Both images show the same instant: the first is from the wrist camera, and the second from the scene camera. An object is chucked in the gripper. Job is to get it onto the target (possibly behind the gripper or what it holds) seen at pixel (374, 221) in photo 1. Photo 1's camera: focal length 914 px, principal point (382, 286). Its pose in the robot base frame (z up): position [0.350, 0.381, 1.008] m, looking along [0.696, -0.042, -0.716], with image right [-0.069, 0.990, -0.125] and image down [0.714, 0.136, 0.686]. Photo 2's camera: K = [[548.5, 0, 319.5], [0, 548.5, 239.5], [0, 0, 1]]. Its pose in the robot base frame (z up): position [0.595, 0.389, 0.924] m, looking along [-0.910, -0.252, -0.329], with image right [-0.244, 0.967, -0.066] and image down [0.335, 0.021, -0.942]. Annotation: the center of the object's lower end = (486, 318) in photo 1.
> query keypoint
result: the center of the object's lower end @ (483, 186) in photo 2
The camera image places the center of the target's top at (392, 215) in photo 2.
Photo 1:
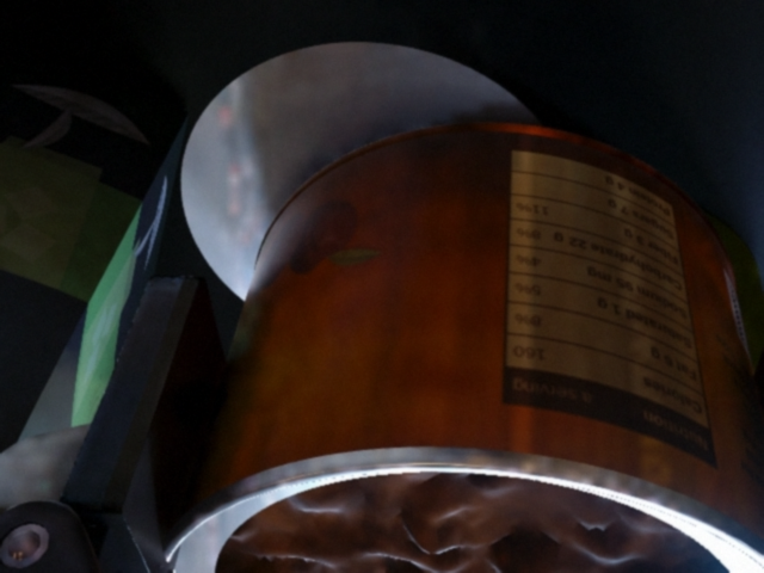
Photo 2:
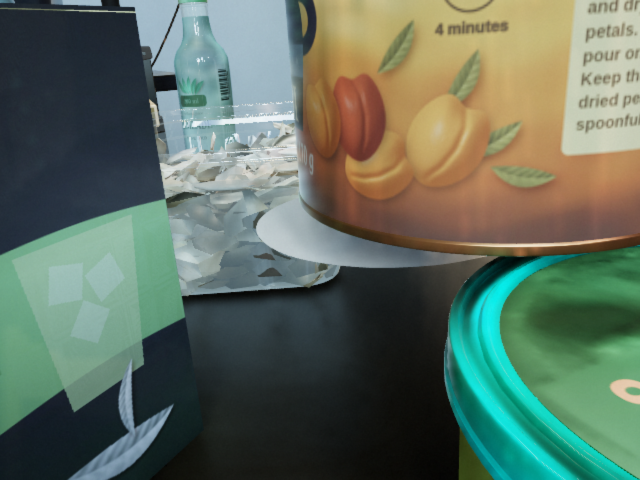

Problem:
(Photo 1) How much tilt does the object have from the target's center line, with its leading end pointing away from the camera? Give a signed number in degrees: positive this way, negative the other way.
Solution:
-1
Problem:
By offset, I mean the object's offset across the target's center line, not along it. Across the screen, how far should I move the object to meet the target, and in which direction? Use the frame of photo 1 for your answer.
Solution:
22.2 mm to the left
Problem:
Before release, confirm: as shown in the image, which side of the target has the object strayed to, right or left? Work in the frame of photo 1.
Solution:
Right
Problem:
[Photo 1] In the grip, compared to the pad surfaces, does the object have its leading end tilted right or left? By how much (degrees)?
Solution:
right, 1 degree
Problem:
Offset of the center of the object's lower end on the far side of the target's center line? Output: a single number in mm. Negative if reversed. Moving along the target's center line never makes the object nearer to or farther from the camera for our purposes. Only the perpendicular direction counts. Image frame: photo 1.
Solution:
10.6
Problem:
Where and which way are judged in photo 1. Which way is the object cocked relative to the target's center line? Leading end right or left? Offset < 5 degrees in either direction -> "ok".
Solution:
ok
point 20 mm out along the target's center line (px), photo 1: (359, 298)
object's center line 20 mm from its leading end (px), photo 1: (481, 406)
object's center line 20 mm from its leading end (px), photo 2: (487, 96)
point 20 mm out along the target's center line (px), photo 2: (391, 138)
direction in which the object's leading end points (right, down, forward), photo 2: [0.06, 0.94, 0.35]
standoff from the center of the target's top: 10.2 mm
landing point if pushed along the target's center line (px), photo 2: (482, 229)
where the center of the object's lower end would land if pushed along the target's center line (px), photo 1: (488, 279)
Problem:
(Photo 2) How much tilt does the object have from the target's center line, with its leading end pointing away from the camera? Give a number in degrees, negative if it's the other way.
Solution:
1
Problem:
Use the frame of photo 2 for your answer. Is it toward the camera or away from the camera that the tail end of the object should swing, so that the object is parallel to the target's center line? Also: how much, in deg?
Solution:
away, 1 degree
